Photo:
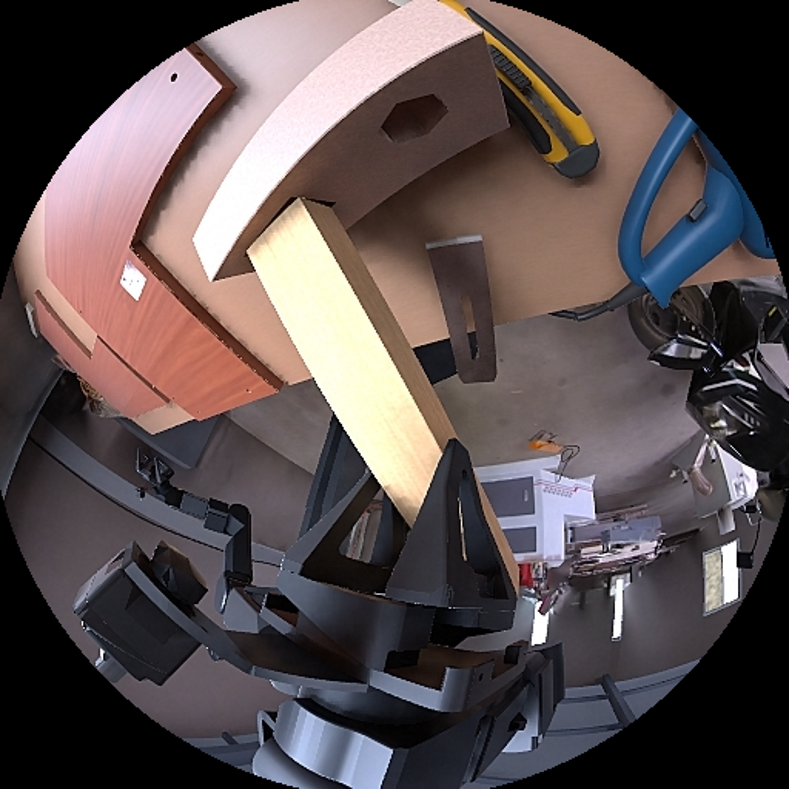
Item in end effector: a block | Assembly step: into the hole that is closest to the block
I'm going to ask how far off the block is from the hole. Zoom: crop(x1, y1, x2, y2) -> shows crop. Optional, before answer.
crop(60, 70, 460, 470)
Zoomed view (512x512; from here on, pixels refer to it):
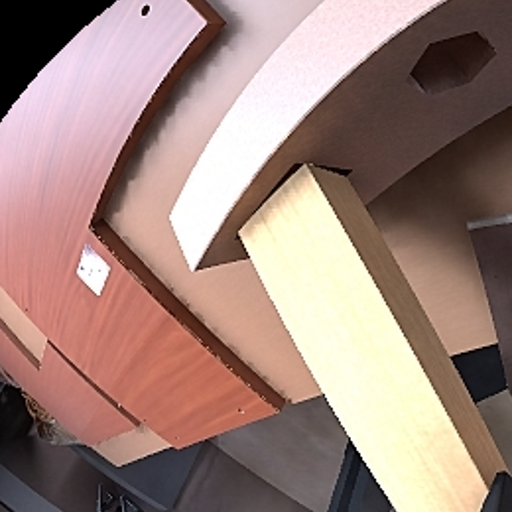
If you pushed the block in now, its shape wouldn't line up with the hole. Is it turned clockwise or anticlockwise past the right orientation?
It's turned clockwise past it.
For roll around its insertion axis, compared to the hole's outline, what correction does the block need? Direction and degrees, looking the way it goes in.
Counterclockwise 8.8°
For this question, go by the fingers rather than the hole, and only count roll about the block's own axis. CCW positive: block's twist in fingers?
-8.7°
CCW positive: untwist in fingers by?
+8.7°
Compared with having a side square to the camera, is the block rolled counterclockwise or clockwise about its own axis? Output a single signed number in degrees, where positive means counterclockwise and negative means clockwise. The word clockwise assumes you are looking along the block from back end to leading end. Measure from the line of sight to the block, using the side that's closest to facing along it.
29.9
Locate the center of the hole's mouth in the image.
[291, 203]
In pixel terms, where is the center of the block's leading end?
[291, 201]
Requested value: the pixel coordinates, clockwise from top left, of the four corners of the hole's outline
[294, 162], [353, 170], [290, 232], [233, 240]
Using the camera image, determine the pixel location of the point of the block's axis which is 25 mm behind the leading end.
[319, 252]
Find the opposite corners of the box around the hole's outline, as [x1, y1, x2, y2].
[233, 162, 353, 240]
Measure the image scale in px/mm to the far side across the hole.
1.1
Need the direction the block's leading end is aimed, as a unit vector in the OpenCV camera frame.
[-0.48, -0.85, -0.20]
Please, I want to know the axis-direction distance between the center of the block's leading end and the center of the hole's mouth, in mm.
0.6 mm
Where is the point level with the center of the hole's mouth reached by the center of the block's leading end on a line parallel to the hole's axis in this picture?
[290, 200]
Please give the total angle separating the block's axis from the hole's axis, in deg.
1.1°
